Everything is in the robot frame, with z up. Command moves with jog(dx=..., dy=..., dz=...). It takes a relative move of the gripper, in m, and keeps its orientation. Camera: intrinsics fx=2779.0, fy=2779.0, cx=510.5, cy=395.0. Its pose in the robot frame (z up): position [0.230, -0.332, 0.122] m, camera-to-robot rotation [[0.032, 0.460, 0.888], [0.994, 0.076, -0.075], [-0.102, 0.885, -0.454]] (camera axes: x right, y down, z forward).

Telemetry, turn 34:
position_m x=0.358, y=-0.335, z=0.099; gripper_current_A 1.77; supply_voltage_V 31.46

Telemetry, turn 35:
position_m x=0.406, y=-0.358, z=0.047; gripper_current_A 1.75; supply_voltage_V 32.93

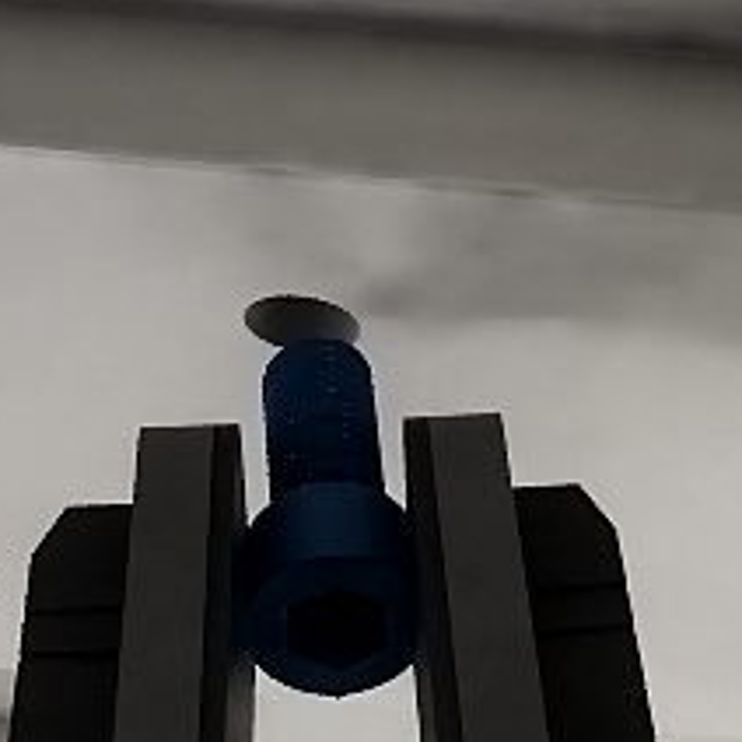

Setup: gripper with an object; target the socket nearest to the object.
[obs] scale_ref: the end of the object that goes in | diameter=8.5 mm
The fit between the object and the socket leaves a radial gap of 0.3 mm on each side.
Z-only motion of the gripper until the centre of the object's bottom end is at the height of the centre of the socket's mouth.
jog(dx=0.000, dy=0.000, dz=-0.007)
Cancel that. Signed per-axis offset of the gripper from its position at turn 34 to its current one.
x=0.048, y=-0.023, z=-0.052
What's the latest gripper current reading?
1.75 A
